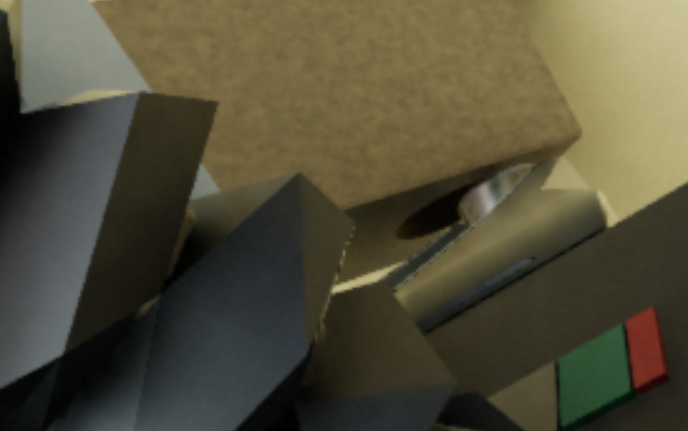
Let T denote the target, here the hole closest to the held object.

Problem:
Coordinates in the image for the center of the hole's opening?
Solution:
(452, 208)

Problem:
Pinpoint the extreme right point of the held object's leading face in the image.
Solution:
(540, 165)

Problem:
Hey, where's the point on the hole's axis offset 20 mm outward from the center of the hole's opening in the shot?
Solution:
(520, 341)

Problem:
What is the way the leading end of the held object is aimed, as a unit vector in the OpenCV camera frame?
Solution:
[-0.44, -0.85, 0.27]

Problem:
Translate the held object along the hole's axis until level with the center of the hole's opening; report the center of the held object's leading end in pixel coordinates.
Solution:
(495, 180)

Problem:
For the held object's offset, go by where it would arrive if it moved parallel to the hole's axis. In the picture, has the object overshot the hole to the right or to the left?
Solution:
It has overshot to the right.

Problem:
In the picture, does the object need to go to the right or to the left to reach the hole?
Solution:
It needs to go to the left.

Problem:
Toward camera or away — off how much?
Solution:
3.2 mm toward the camera.

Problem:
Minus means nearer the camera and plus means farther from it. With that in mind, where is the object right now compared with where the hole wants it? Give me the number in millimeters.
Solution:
-3.2 mm

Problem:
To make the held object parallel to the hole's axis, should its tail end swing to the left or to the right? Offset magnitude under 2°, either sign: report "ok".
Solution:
ok

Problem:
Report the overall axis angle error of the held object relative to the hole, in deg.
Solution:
2
